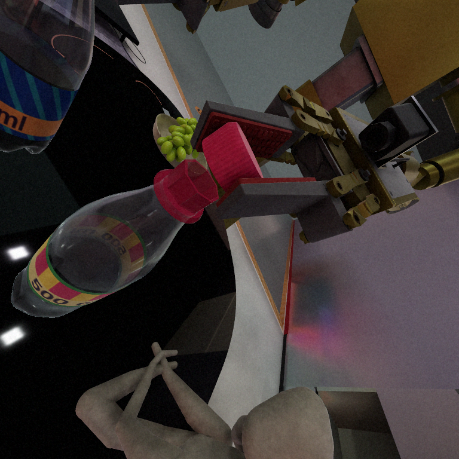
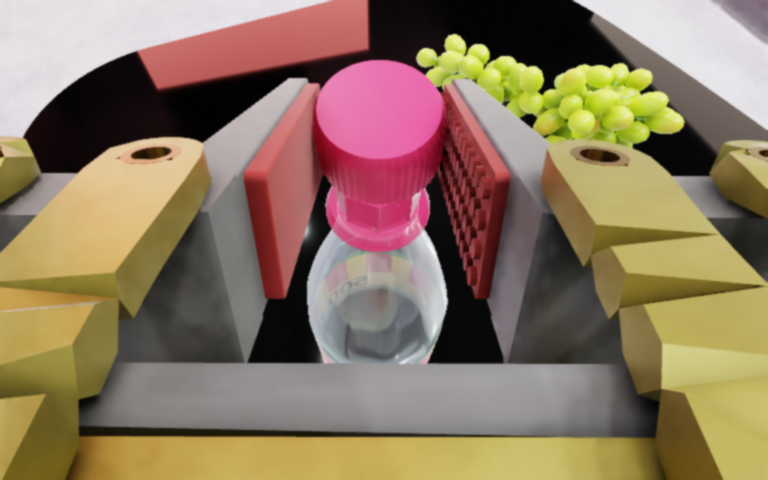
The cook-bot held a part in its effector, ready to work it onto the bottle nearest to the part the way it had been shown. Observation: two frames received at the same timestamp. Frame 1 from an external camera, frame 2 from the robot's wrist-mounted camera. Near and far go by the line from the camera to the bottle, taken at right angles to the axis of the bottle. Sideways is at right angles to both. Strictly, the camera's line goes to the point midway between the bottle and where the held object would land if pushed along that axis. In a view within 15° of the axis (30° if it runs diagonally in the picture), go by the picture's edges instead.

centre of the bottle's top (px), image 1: (203, 180)
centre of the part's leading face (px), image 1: (221, 170)
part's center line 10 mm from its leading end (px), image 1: (239, 159)
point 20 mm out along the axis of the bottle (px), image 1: (235, 156)
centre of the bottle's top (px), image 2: (378, 170)
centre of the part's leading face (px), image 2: (379, 151)
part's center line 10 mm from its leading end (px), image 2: (379, 124)
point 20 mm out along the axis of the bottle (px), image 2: (379, 114)
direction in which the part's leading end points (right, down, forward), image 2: [0.00, 0.41, 0.91]
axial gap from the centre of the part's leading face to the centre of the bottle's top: 10.2 mm
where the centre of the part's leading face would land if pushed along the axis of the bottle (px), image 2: (379, 177)
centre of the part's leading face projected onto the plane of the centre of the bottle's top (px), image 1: (205, 181)

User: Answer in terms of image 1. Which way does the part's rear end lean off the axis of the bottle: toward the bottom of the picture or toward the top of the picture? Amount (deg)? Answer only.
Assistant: 4.3° down

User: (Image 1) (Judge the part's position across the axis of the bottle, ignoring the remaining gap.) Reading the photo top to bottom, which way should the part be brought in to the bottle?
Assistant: Toward the top

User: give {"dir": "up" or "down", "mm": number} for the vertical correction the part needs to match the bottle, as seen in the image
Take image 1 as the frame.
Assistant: {"dir": "up", "mm": 1.0}

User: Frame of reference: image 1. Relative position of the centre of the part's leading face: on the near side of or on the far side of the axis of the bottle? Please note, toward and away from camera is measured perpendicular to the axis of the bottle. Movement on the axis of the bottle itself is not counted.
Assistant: far side

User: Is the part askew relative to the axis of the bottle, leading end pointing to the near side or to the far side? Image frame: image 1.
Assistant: near side

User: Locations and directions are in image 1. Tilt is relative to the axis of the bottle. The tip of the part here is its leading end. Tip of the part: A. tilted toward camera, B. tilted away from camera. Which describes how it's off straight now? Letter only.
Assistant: A

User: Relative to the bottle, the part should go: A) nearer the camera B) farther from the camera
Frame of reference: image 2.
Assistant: B
